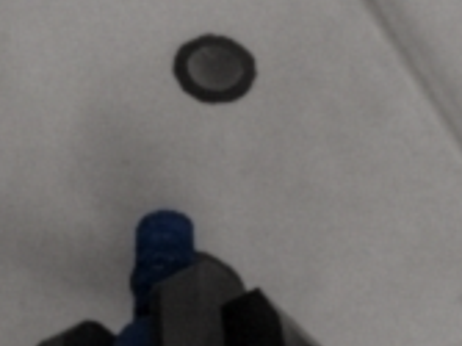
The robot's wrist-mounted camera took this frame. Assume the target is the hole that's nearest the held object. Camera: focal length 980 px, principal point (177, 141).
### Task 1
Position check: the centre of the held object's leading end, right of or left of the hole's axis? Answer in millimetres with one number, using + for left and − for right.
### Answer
1
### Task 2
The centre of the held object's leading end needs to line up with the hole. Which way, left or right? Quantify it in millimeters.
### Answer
right, 1 mm
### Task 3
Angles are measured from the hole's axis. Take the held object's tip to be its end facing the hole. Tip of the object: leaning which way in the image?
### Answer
Left
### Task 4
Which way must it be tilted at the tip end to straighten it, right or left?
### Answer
right
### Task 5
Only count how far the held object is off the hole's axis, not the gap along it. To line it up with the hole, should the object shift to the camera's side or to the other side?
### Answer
the camera's side
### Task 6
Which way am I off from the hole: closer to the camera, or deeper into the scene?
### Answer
Deeper into the scene.
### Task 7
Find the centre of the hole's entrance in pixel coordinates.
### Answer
(214, 70)
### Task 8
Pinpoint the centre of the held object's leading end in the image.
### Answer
(164, 228)
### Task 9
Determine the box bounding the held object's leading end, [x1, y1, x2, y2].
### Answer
[136, 207, 193, 248]
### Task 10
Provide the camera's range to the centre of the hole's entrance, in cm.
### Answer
15.3 cm
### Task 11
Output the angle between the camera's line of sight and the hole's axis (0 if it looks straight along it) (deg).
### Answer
33°
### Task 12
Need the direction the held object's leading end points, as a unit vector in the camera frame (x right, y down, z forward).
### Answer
[-0.01, -0.64, 0.77]
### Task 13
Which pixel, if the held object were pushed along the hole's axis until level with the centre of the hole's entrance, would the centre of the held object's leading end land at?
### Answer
(197, 108)
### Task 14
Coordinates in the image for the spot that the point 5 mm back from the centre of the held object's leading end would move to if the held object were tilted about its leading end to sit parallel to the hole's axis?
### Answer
(158, 253)
